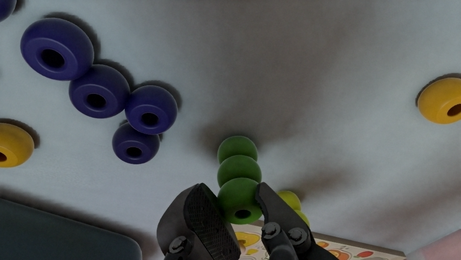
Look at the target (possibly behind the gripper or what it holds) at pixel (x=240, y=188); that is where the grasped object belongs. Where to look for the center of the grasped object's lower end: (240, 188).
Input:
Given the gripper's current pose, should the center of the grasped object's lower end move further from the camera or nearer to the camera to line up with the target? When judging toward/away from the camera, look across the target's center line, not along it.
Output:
Further
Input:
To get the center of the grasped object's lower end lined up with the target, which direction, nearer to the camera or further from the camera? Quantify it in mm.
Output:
Further, 2.0 mm
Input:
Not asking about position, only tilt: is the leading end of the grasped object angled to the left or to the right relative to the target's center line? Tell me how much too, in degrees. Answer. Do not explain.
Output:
Right, 1°
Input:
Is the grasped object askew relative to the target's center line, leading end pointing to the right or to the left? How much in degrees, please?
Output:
Right, 1°
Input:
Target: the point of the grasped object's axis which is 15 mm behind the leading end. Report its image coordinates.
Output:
(242, 209)
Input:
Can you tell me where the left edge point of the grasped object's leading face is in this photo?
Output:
(220, 190)
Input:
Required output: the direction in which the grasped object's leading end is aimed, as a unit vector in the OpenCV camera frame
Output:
[-0.05, -0.66, 0.75]
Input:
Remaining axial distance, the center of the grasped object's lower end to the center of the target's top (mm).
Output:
1.9 mm
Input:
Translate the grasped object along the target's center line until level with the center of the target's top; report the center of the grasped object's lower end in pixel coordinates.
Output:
(239, 186)
